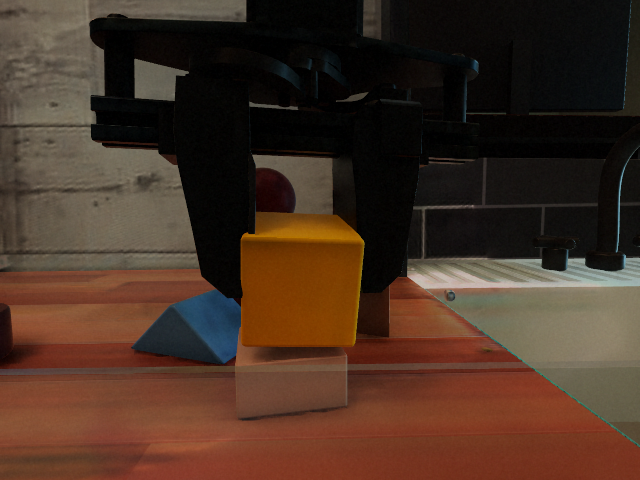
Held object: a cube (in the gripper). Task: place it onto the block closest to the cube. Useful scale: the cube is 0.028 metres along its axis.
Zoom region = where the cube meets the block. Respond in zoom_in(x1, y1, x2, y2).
zoom_in(200, 120, 440, 360)
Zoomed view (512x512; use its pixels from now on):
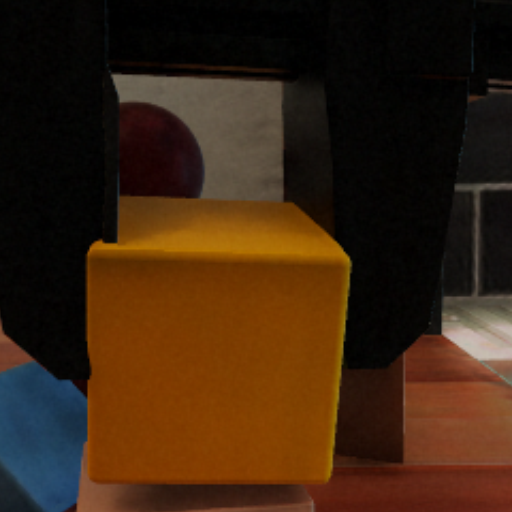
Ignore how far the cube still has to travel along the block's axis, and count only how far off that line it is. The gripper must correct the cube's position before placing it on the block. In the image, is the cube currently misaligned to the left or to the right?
To the right
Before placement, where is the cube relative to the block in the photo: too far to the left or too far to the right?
It's too far to the right.
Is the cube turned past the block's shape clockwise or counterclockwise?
clockwise
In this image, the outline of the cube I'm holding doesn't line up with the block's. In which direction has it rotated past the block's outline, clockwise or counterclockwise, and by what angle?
Clockwise, 5°.
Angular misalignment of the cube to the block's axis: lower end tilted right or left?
Left
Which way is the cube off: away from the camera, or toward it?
toward
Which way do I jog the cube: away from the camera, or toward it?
away
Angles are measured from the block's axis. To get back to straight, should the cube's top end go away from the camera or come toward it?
Away
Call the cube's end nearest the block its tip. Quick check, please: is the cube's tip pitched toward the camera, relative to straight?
No
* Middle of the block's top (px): (186, 467)
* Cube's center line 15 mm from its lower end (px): (212, 322)
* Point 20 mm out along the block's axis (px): (184, 321)
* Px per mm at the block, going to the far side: 2.7
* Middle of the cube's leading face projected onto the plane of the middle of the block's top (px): (208, 470)
